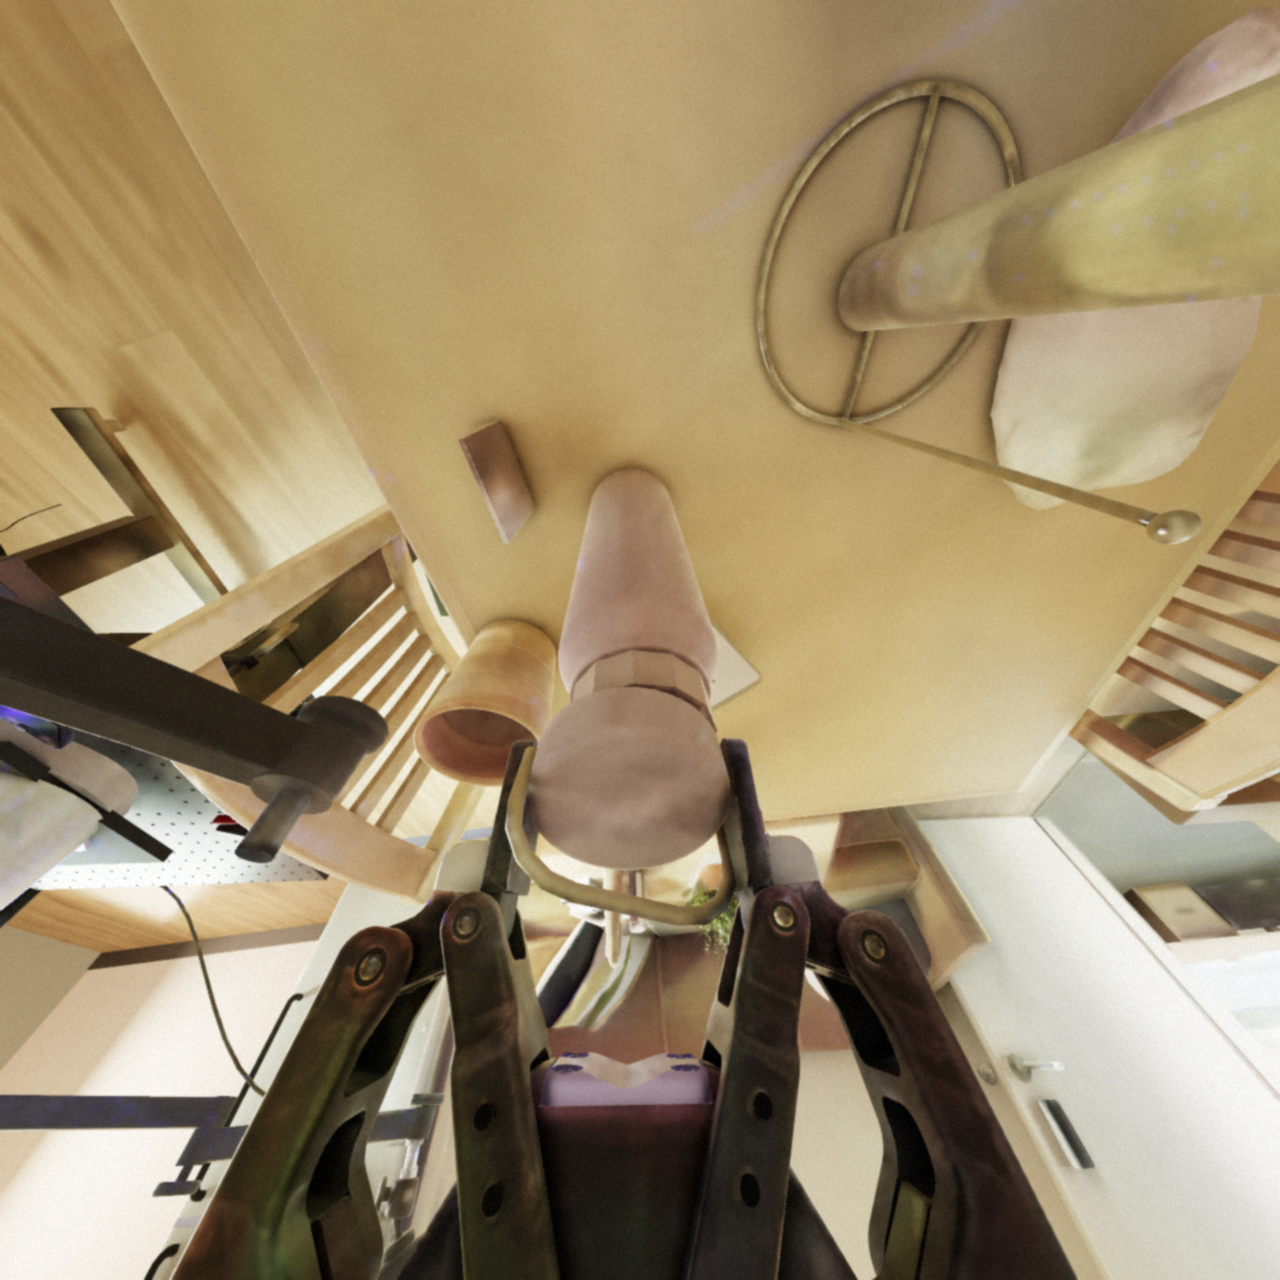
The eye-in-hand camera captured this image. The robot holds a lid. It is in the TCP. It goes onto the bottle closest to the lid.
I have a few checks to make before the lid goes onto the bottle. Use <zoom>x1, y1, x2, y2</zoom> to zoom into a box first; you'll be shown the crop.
<zoom>400, 620, 890, 1110</zoom>
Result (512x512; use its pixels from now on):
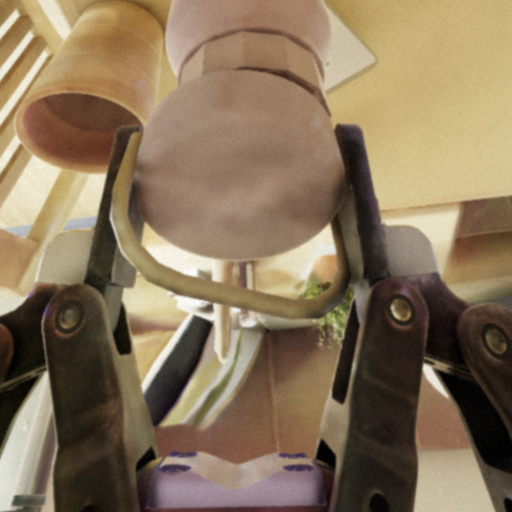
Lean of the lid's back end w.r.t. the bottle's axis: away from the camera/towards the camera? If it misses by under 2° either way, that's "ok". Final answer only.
Towards
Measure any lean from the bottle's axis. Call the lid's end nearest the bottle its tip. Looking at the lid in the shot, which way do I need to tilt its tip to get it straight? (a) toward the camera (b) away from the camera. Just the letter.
a
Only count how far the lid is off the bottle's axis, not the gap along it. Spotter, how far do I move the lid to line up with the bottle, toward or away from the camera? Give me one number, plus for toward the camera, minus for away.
-2.9 mm
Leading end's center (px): (239, 147)
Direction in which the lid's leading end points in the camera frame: [-0.02, -0.47, 0.88]
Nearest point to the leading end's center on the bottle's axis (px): (254, 152)
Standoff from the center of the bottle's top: 1.15 cm
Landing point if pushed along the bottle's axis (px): (239, 118)
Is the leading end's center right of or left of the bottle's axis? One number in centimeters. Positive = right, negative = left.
-0.46
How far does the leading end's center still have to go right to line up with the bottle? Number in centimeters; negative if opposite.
0.46
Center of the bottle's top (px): (252, 123)
